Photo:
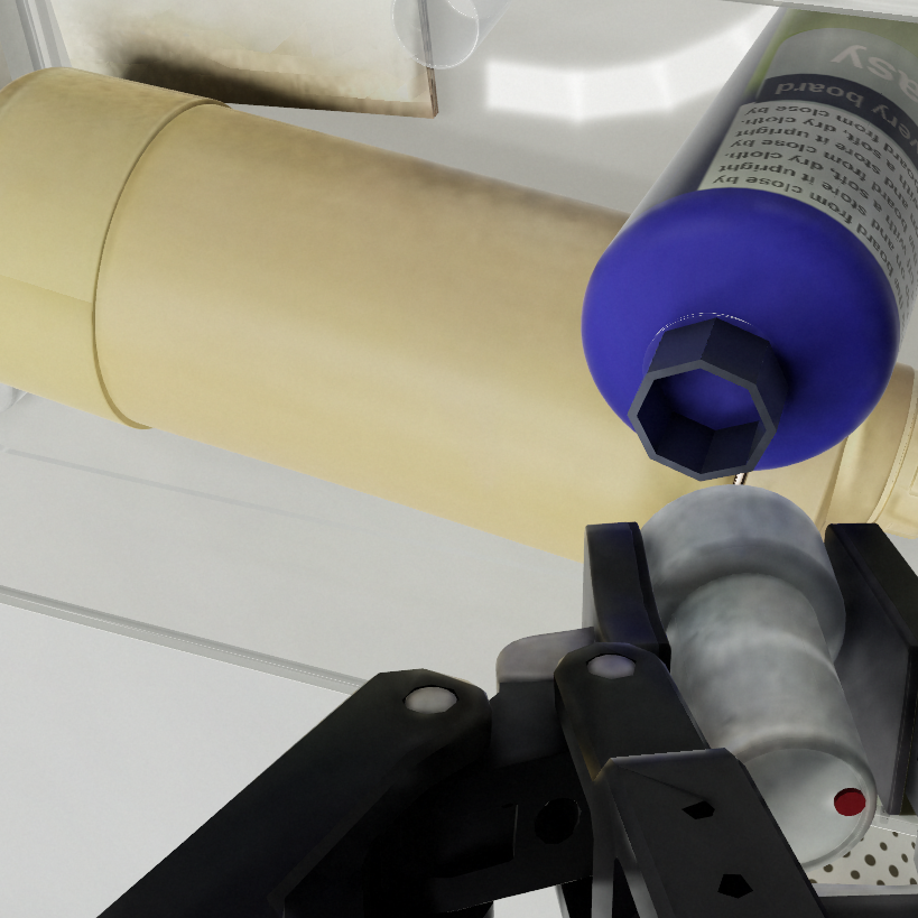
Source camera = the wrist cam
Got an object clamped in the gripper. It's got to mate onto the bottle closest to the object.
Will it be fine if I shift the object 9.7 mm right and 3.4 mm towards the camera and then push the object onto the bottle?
Not yet. That move goes the wrong way. Swing the object's back end 17° left and 17° away from the camera, pivoting on its leading end. Shift the object 9.7 mm left and 3.4 mm towards the camera. Then guide it straight on.
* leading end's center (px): (723, 574)
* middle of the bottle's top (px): (700, 423)
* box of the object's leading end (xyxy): [622, 483, 826, 658]
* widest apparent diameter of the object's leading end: 206 px
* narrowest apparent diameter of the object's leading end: 172 px
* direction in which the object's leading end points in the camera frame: [-0.02, -0.45, 0.89]
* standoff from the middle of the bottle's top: 26.4 mm
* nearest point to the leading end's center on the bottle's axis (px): (661, 535)
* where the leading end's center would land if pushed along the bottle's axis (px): (756, 458)
